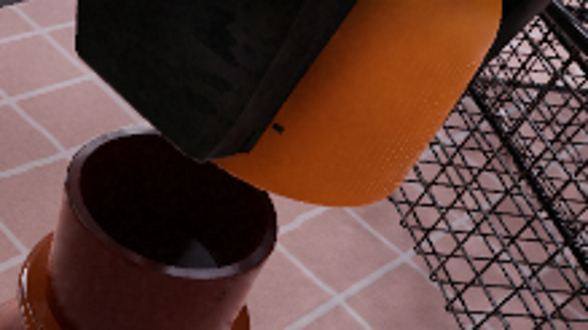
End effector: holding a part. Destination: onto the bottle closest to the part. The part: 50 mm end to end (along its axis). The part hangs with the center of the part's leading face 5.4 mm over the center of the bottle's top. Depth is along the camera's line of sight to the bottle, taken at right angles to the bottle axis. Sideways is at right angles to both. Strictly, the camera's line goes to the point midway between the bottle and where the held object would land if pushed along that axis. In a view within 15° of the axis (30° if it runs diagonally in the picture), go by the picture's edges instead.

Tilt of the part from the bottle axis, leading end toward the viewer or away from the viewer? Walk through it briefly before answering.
If it were straight, the part would be seen about 60° from end-on
It's seen about 64° from end-on
Its tail end leans 64 - 60 = 4° away from the viewer, so its leading end points toward the viewer
Final answer: Toward
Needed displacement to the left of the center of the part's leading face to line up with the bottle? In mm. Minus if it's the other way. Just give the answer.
6.8
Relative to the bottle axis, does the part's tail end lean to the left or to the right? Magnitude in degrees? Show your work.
Leading end at (275, 116)
10 mm back along its center line: (320, 35)
If it were straight, that would be at (314, 36)
The difference has a component of 5.2 px to the right
At about 9.52 px/mm, that's 5.2 / 9.52 = 0.5 mm
Its tail end leans asin(0.5 / 10) = 3° that way, so its leading end points to the left
Final answer: Right, 3°
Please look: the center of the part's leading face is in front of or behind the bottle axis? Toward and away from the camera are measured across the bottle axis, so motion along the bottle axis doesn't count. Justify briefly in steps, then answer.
Leading end at (275, 116), bottle at (174, 196)
Gap along the axis ≈ 5.4 mm
Pushed straight on, it lands at (257, 153)
Its miss has a component of 71.1 px away from the viewer
Scale that way ≈ 5.18 px/mm
Offset = 71.1 / 5.18 = 13.7 mm
Final answer: Behind
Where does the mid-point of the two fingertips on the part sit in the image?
(281, 85)
